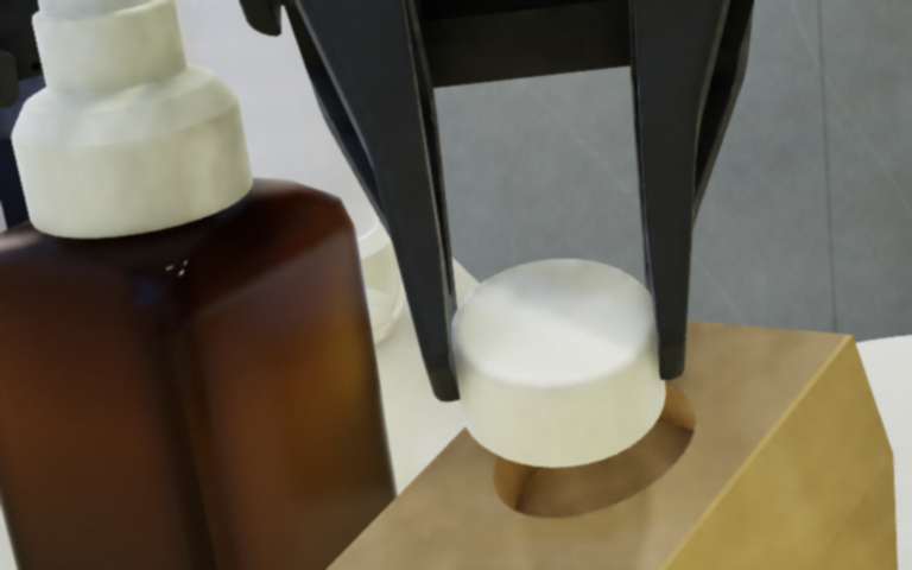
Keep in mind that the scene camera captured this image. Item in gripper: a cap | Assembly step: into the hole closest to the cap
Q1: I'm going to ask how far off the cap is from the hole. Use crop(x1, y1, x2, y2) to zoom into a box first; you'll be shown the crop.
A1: crop(390, 80, 880, 570)
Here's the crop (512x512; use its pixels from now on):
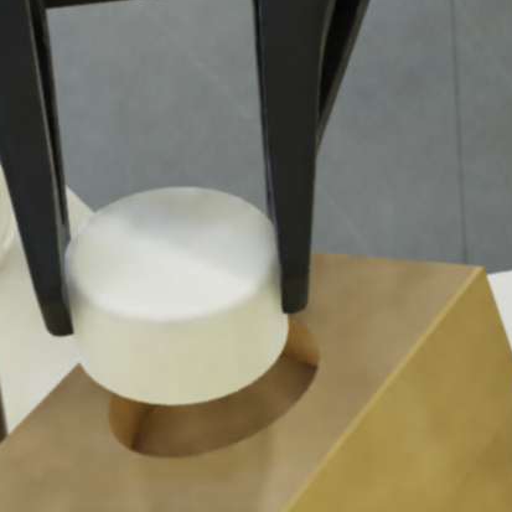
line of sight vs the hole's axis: 57°
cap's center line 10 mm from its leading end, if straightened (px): (154, 274)

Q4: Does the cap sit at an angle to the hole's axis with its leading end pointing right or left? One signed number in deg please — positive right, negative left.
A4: -13

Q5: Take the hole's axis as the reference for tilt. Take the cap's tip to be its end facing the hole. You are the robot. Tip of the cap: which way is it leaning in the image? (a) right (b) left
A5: b
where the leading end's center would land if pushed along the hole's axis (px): (222, 424)
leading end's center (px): (180, 330)
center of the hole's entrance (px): (212, 382)

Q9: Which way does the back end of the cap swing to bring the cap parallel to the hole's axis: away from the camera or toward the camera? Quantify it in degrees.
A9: 12° away
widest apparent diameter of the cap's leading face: 215 px
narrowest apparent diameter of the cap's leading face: 142 px
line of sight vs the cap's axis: 49°

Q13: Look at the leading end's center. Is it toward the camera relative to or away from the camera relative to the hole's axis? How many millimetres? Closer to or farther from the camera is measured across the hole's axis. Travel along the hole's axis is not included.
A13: 11.5 mm toward
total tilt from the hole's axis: 18°
